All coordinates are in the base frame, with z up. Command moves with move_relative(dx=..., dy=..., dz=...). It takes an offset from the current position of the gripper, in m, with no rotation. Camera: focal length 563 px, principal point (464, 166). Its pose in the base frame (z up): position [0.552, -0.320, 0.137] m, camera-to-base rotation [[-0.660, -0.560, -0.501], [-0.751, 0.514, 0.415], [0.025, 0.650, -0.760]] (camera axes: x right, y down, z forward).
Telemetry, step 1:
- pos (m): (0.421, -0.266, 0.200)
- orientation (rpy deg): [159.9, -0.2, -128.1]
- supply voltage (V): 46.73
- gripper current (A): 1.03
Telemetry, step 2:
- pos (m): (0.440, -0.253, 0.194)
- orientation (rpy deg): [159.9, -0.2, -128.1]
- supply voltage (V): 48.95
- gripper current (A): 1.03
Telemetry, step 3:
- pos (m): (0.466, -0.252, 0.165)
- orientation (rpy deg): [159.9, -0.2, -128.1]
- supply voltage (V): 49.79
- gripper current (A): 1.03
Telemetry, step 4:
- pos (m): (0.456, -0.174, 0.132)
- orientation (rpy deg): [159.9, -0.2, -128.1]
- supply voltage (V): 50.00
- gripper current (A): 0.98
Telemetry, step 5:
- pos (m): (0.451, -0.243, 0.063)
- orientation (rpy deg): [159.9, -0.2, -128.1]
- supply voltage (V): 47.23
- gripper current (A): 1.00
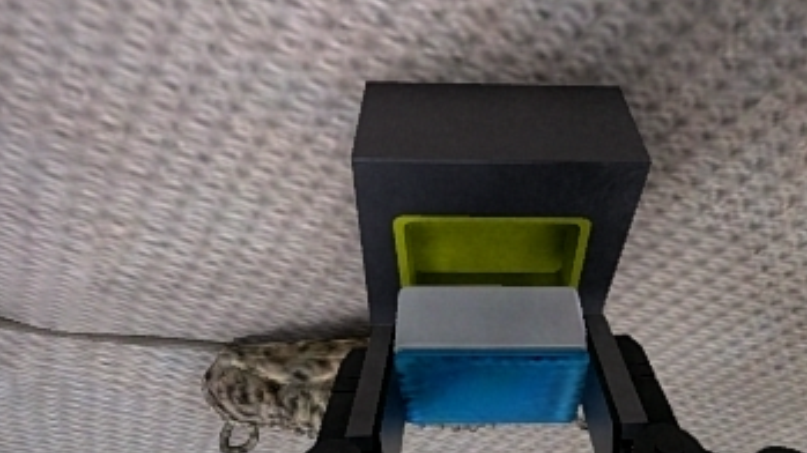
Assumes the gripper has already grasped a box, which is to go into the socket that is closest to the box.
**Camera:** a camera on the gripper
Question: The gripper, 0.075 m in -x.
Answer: move_relative(dx=-0.075, dy=0.000, dz=0.000)
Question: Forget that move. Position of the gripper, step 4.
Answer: (0.456, -0.174, 0.132)
